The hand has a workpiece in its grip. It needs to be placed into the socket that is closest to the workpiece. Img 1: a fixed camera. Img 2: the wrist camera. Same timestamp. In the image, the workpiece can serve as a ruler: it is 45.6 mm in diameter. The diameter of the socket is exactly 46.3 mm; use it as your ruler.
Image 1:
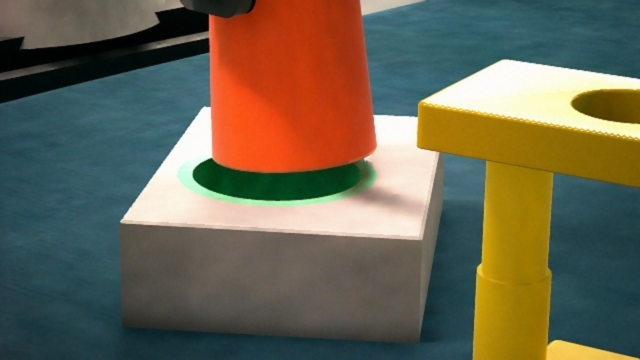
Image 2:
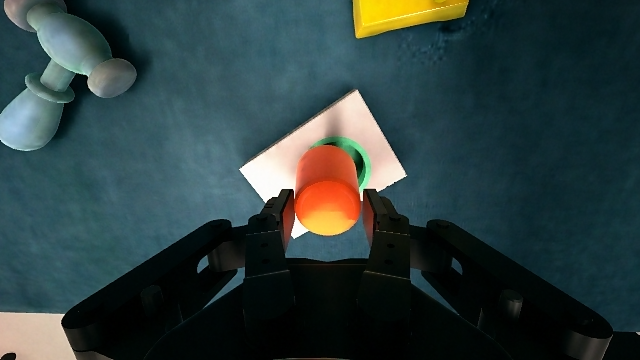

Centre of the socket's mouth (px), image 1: [277, 173]
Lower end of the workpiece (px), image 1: [294, 151]
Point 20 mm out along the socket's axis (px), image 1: [277, 102]
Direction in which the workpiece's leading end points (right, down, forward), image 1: [0.06, 0.96, 0.26]
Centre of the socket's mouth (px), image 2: [335, 171]
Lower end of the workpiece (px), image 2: [326, 173]
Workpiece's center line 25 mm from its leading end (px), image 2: [325, 188]
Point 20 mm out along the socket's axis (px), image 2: [336, 180]
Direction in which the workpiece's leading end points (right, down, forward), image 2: [0.03, -0.43, 0.90]
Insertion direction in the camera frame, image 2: [0.04, -0.35, 0.94]
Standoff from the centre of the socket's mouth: 0.005 m
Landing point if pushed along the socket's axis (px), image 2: [326, 171]
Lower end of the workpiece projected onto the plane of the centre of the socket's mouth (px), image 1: [294, 167]
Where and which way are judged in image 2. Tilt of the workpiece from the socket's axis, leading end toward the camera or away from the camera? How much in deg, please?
5° toward
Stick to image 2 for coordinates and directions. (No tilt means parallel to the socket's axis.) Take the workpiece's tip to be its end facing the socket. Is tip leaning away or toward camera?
toward
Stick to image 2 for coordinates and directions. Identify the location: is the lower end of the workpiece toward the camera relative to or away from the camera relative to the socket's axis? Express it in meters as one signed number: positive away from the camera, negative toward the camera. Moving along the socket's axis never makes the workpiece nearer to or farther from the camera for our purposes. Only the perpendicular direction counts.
0.000
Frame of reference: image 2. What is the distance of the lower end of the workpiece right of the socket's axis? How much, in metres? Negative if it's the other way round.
-0.008
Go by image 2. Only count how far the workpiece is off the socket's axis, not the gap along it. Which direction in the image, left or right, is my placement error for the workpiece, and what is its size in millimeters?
Left, 8 mm
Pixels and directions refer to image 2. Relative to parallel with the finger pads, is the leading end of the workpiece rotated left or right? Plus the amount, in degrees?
0°
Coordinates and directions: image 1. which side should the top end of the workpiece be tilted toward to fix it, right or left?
right
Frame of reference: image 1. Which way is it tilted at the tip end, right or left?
right
